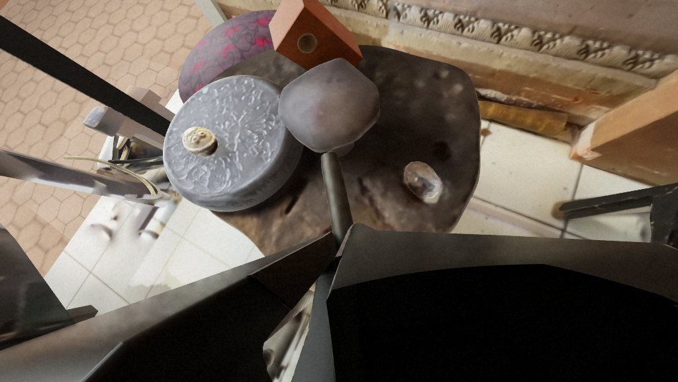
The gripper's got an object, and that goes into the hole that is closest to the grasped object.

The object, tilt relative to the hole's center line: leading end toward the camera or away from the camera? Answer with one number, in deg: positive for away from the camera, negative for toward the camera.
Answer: 3
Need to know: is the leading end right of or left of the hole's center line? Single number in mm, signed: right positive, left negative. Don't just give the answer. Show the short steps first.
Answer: Leading end at x=329, y=156, hole at x=307, y=43
Gap along the axis ≈ 76.7 mm
Pushed straight in, it lands at x=297, y=46
Its miss has a component of 10.2 px left
Scale that way ≈ 1.65 px/mm
Offset = 10.2 / 1.65 = 6.2 mm
Answer: -6.2
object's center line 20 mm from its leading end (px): x=336, y=193
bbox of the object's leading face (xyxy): [320, 151, 337, 160]
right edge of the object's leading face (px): x=337, y=154
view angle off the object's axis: 60°
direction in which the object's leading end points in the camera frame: [-0.19, -0.92, 0.34]
